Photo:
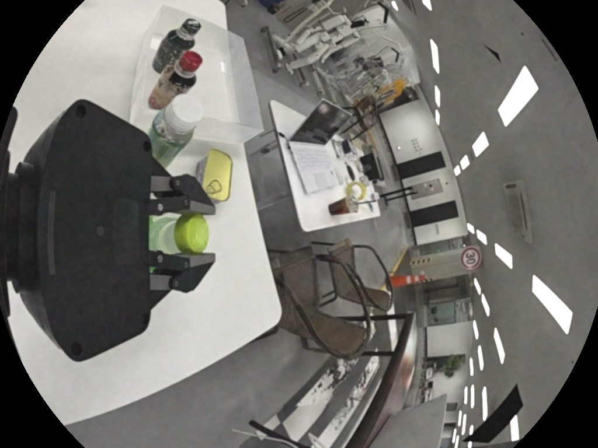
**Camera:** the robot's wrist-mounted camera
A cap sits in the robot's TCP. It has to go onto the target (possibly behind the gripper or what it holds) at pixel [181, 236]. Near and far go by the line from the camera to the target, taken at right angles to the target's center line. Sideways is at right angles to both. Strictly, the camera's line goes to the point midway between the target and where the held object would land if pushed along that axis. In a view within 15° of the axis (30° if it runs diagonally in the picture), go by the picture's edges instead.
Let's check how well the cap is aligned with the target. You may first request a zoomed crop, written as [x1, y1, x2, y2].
[120, 200, 220, 300]
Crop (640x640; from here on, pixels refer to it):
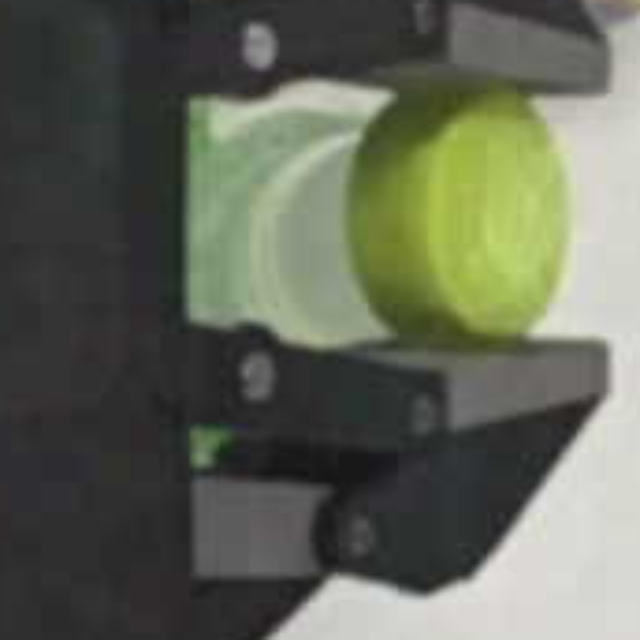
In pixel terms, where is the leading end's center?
(429, 216)
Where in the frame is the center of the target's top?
(396, 235)
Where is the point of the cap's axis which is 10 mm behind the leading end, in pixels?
(495, 215)
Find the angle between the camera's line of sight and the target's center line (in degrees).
24.1°
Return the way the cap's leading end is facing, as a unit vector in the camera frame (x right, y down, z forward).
[-0.99, 0.03, 0.15]
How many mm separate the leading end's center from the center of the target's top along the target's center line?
11.8 mm
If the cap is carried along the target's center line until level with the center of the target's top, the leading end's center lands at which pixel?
(393, 233)
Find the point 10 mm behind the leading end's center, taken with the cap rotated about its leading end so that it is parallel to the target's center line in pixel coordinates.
(463, 200)
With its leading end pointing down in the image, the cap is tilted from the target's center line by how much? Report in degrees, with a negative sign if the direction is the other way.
-18.1
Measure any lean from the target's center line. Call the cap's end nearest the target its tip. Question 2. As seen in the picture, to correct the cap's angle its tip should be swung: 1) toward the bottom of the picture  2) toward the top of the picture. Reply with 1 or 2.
1
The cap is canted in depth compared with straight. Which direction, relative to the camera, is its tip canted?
Toward the camera
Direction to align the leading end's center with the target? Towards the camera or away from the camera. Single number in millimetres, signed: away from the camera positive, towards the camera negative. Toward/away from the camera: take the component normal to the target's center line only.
+0.2
